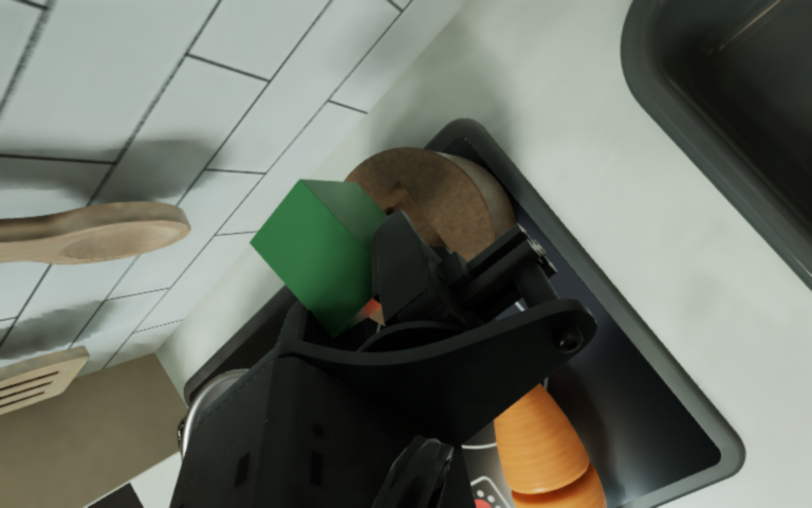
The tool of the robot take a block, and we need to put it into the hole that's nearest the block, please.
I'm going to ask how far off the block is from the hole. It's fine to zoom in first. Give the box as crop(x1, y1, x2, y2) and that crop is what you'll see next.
crop(260, 80, 560, 380)
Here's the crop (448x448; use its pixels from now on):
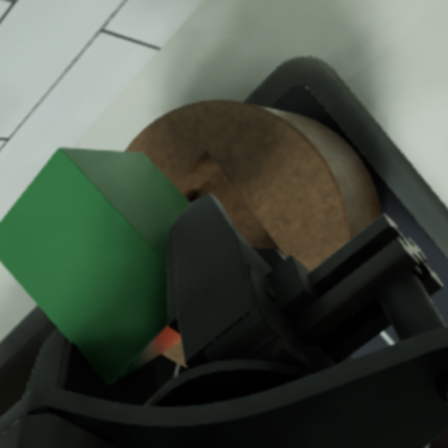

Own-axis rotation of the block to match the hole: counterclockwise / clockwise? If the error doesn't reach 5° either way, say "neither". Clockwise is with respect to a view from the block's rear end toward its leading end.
Clockwise

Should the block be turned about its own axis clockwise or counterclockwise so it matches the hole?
Clockwise

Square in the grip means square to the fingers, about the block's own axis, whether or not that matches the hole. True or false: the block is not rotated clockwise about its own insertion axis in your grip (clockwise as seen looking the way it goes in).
True

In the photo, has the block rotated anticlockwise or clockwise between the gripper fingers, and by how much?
It has rotated 5° anticlockwise between the fingers.

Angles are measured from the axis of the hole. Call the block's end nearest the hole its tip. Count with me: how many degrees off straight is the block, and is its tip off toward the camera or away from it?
6 degrees, away from the camera.

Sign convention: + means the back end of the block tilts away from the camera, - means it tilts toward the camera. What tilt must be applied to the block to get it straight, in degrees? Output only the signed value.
+6
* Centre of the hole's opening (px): [213, 241]
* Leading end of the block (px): [162, 247]
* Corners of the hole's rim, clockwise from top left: [138, 214], [206, 150], [295, 270], [220, 329]
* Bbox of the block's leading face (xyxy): [78, 151, 253, 342]
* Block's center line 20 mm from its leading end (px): [124, 257]
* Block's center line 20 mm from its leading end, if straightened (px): [115, 257]
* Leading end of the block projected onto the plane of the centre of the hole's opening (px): [211, 237]
